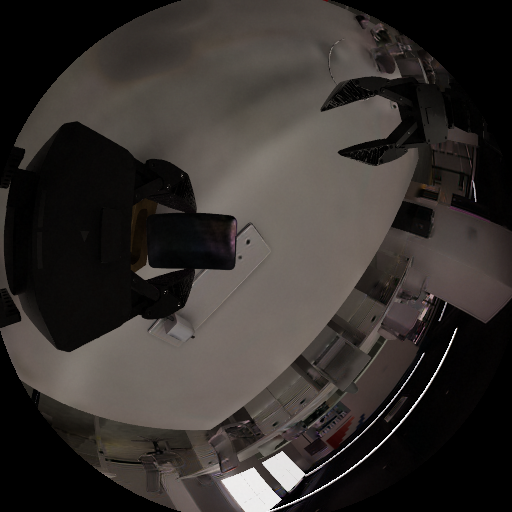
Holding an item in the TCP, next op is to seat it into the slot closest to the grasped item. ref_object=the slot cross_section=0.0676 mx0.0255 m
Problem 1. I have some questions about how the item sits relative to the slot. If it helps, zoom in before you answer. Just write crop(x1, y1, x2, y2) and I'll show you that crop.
crop(130, 150, 310, 330)
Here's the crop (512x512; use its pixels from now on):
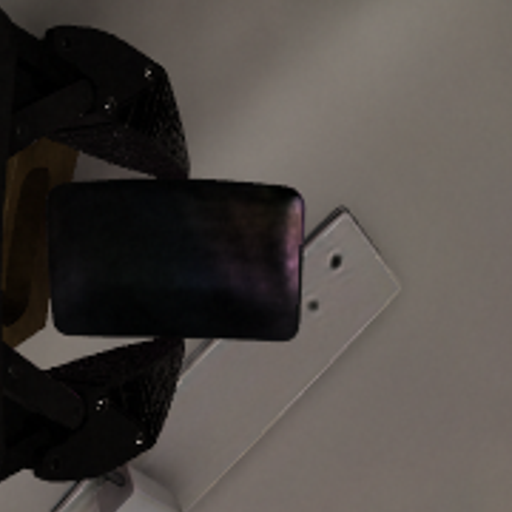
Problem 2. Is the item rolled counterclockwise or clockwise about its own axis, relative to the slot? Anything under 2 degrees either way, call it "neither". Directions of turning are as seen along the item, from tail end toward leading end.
neither
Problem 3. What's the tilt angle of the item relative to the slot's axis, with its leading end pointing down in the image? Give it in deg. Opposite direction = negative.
14
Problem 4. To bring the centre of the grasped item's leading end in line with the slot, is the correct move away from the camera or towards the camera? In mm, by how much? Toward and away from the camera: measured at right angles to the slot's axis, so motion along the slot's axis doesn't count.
Can't tell exactly from this view: somewhere between 6.0 mm towards and 7.0 mm away. I'd look again from closer, or from another side.
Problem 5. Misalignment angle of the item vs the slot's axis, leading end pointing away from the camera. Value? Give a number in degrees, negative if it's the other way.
1
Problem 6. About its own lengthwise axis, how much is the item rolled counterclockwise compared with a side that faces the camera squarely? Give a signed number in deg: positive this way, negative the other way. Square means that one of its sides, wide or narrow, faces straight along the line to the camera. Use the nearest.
10
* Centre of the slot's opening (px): (24, 247)
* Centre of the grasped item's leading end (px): (50, 257)
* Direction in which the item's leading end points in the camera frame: [-0.99, -0.03, -0.17]
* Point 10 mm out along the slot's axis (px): (44, 253)
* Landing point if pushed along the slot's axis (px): (23, 249)
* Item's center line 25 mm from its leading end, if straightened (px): (103, 273)
